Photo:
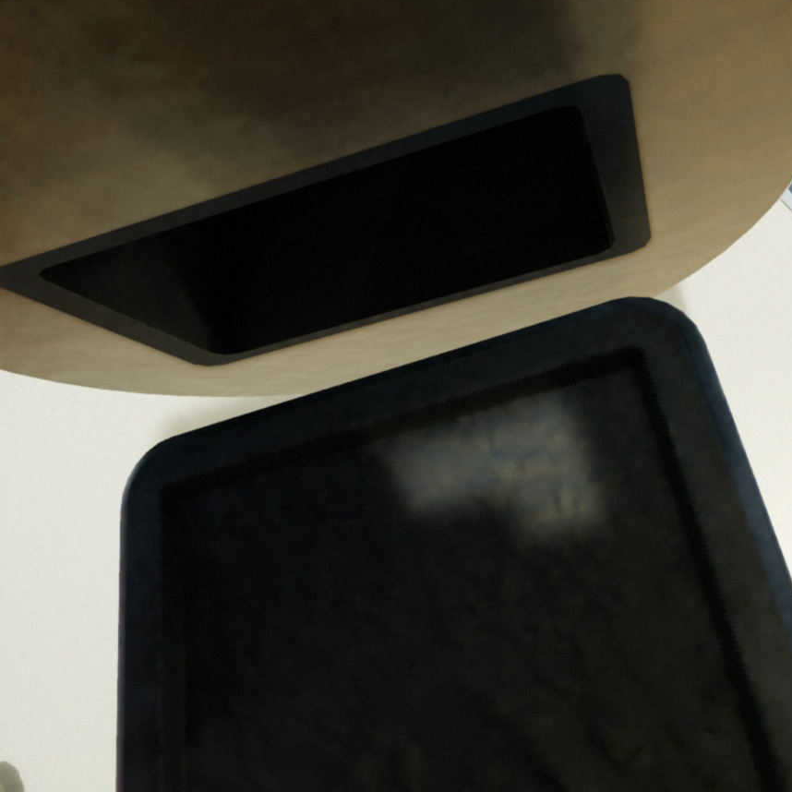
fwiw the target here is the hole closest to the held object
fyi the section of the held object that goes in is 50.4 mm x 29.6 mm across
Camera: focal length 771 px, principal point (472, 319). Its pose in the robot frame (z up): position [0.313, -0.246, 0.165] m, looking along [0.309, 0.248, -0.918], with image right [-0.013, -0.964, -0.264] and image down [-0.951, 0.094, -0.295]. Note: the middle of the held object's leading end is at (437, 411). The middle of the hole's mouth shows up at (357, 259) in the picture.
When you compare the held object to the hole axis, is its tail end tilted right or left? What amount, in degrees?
1° right
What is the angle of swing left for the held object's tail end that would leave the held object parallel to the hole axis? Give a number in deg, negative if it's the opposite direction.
+1
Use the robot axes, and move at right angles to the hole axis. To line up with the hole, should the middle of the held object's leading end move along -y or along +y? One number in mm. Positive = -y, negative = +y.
-5
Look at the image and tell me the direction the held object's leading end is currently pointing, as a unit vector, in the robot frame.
[0.97, 0.21, -0.10]
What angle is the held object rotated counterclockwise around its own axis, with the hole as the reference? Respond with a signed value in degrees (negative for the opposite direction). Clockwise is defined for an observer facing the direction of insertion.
+1
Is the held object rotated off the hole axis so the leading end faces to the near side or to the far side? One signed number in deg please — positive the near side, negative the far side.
-6
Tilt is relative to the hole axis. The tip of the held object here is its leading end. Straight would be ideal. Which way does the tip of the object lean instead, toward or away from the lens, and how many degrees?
Away from the lens, 6°
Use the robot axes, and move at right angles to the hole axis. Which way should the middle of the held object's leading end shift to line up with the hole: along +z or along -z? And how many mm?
2 mm +z
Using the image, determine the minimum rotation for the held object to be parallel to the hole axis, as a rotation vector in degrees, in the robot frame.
[1, -6, -3]
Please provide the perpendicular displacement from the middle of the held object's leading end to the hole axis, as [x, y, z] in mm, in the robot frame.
[-0.9, 5.3, 1.6]
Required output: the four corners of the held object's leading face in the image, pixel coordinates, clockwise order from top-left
(132, 440), (657, 272), (679, 388), (297, 498)
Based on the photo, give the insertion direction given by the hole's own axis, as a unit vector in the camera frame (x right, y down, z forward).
[-0.18, -0.92, 0.35]
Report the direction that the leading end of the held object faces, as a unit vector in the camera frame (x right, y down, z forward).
[-0.19, -0.87, 0.45]
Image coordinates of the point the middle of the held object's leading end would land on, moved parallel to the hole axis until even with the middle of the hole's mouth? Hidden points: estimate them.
(410, 251)
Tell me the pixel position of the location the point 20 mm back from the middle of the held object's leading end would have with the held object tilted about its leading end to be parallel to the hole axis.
(473, 627)
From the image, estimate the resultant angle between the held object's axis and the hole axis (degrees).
6
